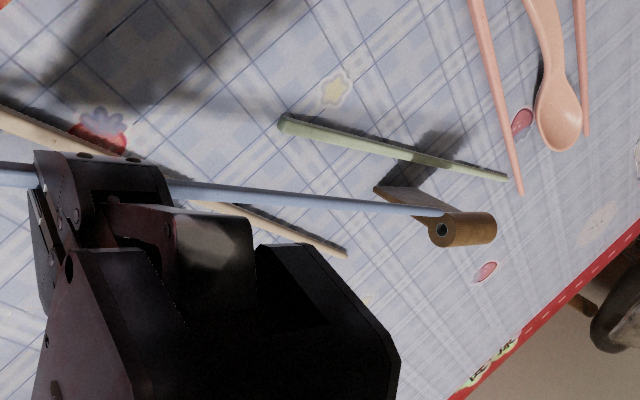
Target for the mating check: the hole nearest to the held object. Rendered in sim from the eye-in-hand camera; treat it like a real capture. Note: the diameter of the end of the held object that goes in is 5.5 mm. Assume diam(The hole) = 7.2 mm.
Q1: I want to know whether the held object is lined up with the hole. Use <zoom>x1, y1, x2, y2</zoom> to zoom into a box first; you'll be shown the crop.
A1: <zoom>380, 160, 480, 260</zoom>
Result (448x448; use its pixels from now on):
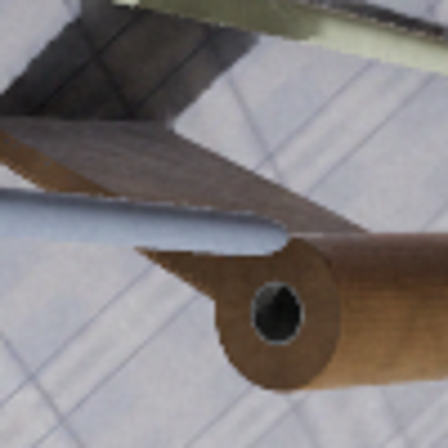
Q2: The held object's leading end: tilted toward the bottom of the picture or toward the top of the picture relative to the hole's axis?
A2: down
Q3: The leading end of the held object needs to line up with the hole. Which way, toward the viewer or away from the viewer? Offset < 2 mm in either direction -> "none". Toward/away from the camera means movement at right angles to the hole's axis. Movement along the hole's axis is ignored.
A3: away
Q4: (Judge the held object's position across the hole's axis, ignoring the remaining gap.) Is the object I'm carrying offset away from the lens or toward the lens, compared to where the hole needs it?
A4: It's offset toward the lens.
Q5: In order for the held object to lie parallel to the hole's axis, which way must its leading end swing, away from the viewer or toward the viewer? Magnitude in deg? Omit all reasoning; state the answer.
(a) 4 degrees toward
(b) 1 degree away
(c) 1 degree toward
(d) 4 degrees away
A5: d
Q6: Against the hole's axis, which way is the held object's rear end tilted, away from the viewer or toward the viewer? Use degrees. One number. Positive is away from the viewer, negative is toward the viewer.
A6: +4
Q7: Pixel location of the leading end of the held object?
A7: x=286, y=237
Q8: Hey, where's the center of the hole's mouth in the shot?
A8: x=276, y=313
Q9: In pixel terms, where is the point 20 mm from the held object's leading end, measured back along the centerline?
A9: x=173, y=227
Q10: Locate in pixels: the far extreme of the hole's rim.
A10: x=253, y=313
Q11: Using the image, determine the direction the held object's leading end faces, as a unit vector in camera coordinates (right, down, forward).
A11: [0.81, 0.07, 0.59]
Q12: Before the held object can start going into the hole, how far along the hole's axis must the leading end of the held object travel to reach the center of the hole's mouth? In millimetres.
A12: 0.9 mm
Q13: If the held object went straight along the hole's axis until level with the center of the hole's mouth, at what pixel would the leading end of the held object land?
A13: x=291, y=237
